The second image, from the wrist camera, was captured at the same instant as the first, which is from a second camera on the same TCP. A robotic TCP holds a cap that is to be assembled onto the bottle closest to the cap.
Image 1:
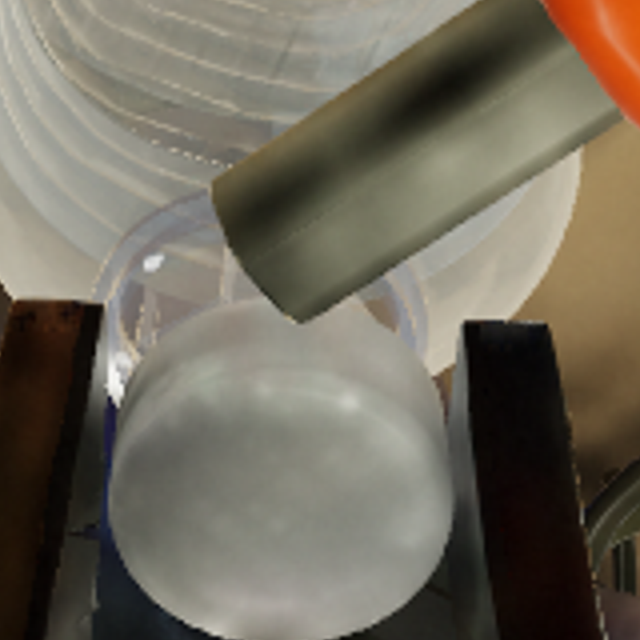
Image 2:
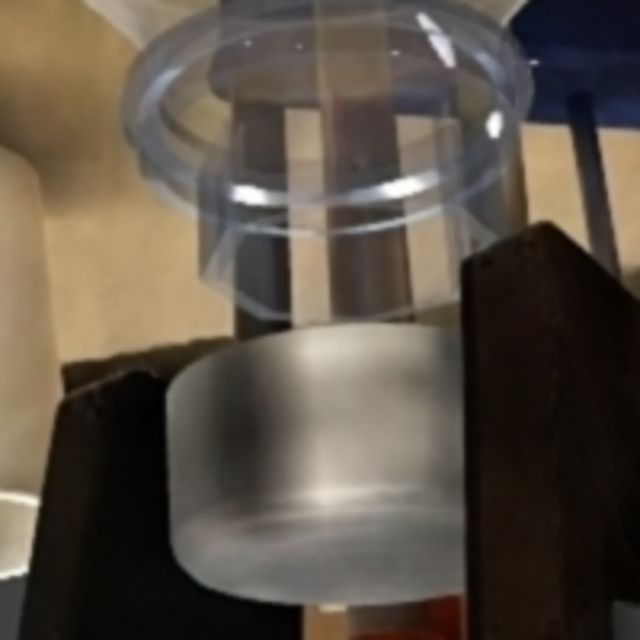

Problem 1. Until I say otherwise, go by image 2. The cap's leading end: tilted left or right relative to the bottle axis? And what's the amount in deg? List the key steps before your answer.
Leading end at x=357, y=396
10 mm back along its center line: x=365, y=540
If it were straight, that would be at x=367, y=539
The difference has a component of 2.0 px left
At about 15.04 px/mm, that's 2.0 / 15.04 = 0.1 mm
Its rear end leans asin(0.1 / 10) = 1° that way, so its leading end points right
Answer: 1° right
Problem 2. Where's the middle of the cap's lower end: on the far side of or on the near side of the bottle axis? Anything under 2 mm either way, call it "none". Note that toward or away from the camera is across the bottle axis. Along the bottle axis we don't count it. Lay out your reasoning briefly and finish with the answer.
Image 2: leading end at x=357, y=396, bottle at x=356, y=265
Image 1: leading end at x=280, y=435, bottle at x=249, y=400
Let g be the gap along the axis, d the offset away from image 2's camera, and s the offset to the right in image 2
s ≈ -0.6 mm
In image 2 it looks 9.0 mm out along the axis: 0.91 g + 0.41 d = 9.0
In image 1 it looks 2.6 mm out along the axis: 0.61 g - 0.66 d - 0.43 s = 2.6
Solving: g = 8.1 mm, d = 3.9 mm
Answer: Far side
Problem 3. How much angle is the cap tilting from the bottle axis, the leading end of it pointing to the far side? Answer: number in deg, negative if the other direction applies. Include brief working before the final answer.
Leading end at x=357, y=396
10 mm back along its center line: x=365, y=540
If it were straight, that would be at x=367, y=539
The difference has a component of 0.6 px to the far side
At about 4.26 px/mm, that's 0.6 / 4.26 = 0.1 mm
Its rear end leans asin(0.1 / 10) = 1° that way, so its leading end points to the near side
Answer: -1
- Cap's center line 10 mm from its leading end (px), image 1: x=278, y=518
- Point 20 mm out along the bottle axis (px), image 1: x=237, y=563
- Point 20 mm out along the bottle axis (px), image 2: x=377, y=551
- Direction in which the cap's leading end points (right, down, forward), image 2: [-0.05, -0.86, 0.50]
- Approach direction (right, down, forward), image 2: [-0.07, -0.85, 0.52]
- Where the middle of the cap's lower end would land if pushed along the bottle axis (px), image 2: x=349, y=289
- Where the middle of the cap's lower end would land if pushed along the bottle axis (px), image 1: x=284, y=373
